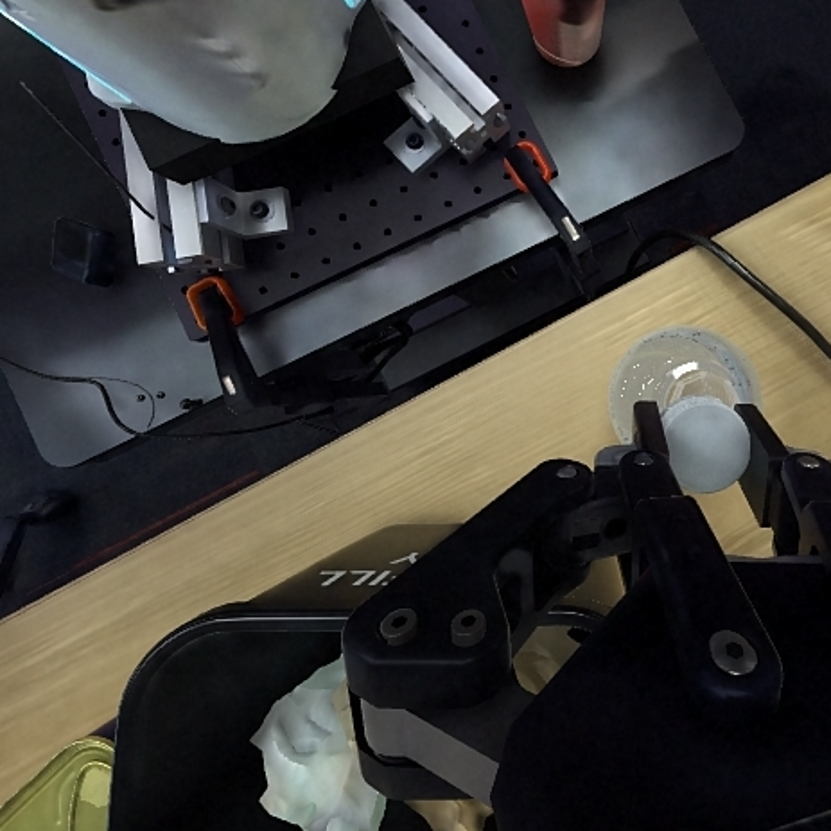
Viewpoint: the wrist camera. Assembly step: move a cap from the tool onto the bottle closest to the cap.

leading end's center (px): [697, 439]
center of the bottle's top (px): [707, 406]
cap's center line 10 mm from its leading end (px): [704, 446]
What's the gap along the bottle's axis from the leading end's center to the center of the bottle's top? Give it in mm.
Unclear when looking along the axis: probably 0 to 19 mm. A look from the side would settle it.
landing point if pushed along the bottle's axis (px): [693, 436]
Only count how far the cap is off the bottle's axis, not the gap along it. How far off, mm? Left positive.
4.7 mm
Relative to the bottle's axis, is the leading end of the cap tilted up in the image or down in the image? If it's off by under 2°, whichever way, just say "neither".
up
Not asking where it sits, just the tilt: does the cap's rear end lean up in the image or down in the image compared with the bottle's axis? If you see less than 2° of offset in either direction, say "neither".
down
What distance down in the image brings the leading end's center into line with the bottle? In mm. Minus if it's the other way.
-9.8
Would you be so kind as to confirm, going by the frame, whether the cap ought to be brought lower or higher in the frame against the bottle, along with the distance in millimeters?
Higher, 9.8 mm
